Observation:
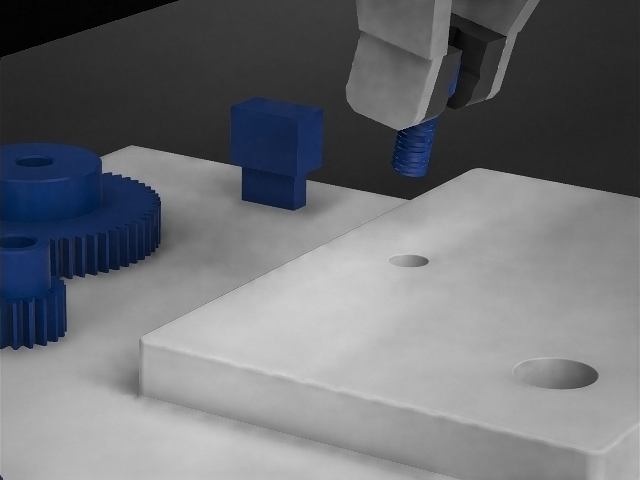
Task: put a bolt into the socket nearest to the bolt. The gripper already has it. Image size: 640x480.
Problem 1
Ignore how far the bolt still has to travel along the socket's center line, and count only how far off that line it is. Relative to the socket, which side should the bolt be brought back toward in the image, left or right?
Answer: Right
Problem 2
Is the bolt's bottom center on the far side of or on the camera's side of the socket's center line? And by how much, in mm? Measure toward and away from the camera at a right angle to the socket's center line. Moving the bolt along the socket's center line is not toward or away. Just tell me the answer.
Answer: 0 mm
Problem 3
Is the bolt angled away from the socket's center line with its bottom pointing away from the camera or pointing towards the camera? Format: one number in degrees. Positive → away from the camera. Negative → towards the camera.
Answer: +7
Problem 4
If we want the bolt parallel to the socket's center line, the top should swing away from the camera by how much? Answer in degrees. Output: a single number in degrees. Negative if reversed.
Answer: +7
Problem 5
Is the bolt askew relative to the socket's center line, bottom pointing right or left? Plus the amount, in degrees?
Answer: 9° left
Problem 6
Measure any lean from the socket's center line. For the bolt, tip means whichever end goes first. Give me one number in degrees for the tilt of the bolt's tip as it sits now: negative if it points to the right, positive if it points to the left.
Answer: +9°
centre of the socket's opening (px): (408, 260)
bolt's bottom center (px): (408, 168)
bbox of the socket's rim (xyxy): [388, 253, 428, 266]
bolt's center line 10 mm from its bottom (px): (416, 128)
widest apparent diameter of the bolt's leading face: 36 px
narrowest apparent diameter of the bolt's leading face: 14 px
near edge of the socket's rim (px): (408, 266)
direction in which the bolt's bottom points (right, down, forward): [-0.17, 0.89, 0.43]
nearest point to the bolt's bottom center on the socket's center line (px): (411, 169)
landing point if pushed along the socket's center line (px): (405, 260)
